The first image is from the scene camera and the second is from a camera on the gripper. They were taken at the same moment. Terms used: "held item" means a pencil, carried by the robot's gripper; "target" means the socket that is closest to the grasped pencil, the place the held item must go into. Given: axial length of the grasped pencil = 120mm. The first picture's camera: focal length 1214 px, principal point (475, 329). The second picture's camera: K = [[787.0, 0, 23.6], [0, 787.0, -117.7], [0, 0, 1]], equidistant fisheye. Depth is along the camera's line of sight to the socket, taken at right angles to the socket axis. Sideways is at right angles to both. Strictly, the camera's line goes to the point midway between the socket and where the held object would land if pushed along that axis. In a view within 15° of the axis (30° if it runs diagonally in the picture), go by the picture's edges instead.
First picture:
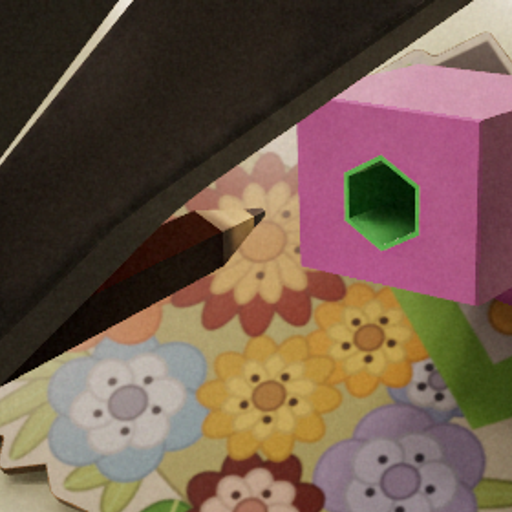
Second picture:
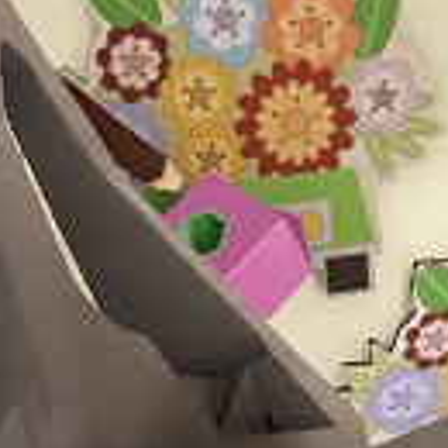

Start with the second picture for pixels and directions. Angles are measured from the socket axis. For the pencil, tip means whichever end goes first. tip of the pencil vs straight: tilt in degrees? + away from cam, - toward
+3°
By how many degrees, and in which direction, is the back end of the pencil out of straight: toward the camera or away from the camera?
3°, toward the camera
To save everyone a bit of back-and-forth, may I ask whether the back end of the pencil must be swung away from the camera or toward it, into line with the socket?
Away
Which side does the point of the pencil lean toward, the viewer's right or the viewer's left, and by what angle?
The viewer's right, 10°
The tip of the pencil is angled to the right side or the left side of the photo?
It is angled to the right side.
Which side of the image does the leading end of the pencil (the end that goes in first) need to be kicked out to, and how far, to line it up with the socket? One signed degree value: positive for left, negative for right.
10°
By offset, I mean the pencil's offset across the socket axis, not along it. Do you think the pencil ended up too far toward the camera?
Yes
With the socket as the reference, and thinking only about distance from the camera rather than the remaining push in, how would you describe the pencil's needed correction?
Further from the camera
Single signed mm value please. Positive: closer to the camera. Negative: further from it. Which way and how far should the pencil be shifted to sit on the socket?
-3
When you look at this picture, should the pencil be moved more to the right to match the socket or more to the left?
left
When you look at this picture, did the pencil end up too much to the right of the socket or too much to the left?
right
